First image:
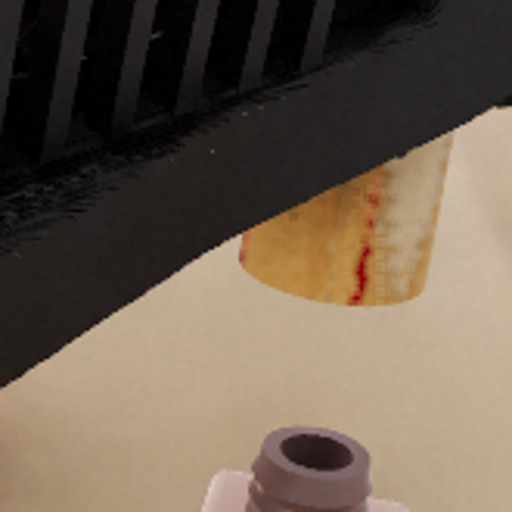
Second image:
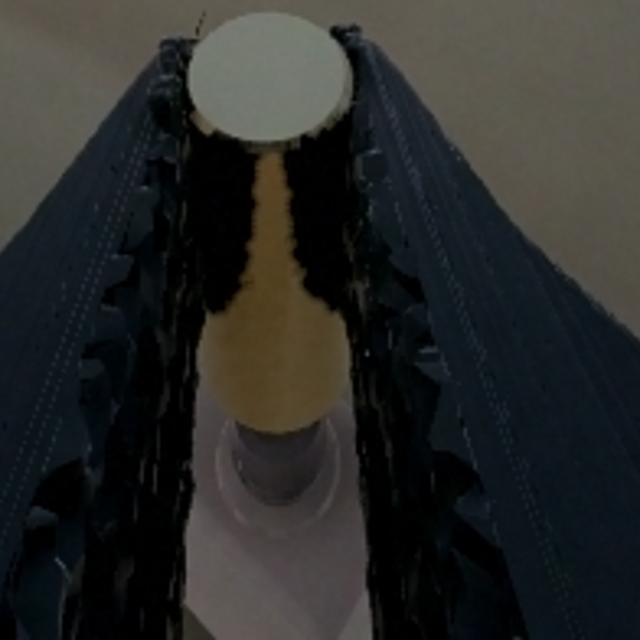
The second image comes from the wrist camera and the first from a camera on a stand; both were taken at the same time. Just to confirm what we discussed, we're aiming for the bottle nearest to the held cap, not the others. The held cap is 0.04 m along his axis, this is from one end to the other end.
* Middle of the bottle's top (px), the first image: [316, 452]
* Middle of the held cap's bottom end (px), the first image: [331, 268]
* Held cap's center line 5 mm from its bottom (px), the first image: [341, 212]
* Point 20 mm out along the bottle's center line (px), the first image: [355, 245]
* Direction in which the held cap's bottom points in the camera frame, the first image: [-0.10, 0.86, 0.49]
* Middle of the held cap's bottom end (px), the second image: [277, 341]
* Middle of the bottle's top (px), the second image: [277, 411]
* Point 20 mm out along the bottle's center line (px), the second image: [276, 310]
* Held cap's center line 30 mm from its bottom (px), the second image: [269, 148]
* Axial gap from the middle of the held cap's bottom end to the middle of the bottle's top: 18 mm
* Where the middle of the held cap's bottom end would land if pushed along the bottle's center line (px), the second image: [278, 431]
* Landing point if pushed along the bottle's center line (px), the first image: [298, 455]
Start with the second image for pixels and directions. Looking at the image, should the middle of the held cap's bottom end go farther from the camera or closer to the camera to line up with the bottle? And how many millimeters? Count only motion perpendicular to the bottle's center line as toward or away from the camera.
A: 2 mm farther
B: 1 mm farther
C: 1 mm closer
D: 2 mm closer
A
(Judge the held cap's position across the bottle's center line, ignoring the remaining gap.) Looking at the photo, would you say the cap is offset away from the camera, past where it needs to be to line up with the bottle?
No
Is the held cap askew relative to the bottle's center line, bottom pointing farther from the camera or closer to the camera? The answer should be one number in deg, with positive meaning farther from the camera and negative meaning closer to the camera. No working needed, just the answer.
0
